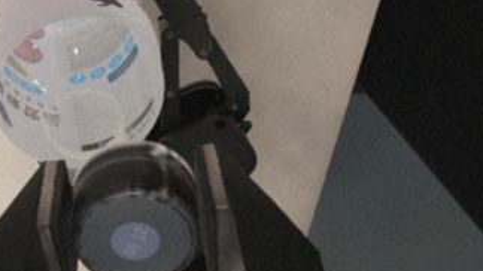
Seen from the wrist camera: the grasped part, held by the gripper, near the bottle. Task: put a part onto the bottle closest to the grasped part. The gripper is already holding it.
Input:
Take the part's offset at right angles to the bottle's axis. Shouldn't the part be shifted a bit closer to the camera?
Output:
No
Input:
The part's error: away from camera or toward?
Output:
Toward the camera.
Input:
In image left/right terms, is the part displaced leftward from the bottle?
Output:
No
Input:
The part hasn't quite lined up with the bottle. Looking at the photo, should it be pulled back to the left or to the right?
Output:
It should be pulled back to the left.
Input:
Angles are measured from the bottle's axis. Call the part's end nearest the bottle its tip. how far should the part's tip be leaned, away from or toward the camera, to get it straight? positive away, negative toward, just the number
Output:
-8°
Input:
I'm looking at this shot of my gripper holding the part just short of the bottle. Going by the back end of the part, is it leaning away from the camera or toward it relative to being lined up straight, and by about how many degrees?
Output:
Toward the camera, 8°
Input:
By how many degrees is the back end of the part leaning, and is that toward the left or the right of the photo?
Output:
7°, toward the left.
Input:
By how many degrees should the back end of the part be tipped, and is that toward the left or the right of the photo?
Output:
7°, toward the right.
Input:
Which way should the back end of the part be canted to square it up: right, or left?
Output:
It should be canted right.
